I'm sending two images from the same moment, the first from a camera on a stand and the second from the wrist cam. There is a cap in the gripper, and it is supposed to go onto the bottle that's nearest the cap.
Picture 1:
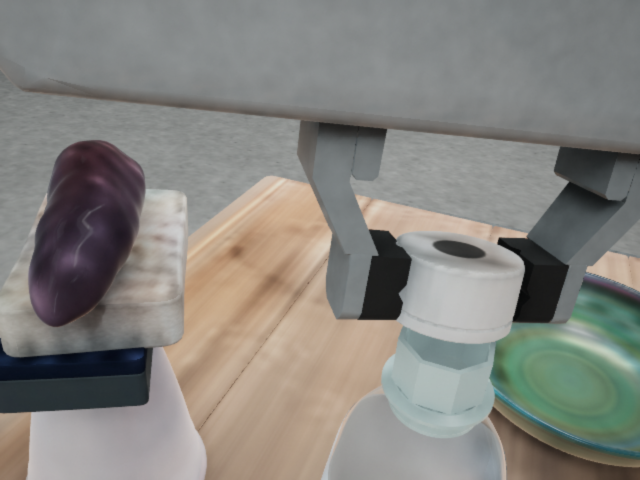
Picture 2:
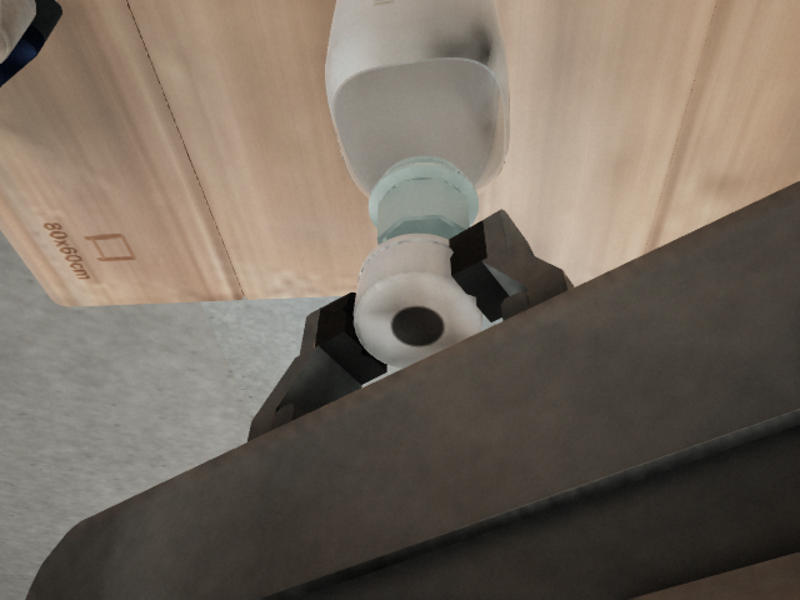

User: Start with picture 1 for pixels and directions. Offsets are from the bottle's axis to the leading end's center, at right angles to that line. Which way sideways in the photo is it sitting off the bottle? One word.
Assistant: left
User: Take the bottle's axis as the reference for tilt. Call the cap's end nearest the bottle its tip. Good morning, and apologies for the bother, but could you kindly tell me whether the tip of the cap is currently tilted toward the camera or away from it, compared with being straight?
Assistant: Toward
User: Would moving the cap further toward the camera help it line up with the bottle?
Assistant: No
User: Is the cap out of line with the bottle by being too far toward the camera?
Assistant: Yes
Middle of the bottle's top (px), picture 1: (447, 339)
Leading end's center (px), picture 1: (445, 313)
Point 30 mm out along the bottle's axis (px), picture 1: (470, 240)
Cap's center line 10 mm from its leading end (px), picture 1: (453, 277)
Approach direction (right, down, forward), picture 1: [-0.07, 0.87, 0.49]
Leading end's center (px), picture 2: (419, 283)
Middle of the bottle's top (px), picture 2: (424, 249)
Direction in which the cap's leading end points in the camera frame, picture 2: [0.04, -0.63, 0.78]
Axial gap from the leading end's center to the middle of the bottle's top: 10 mm
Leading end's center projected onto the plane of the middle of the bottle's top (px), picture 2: (418, 256)
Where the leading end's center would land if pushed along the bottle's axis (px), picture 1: (439, 343)
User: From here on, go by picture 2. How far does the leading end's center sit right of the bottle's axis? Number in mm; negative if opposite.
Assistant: -2
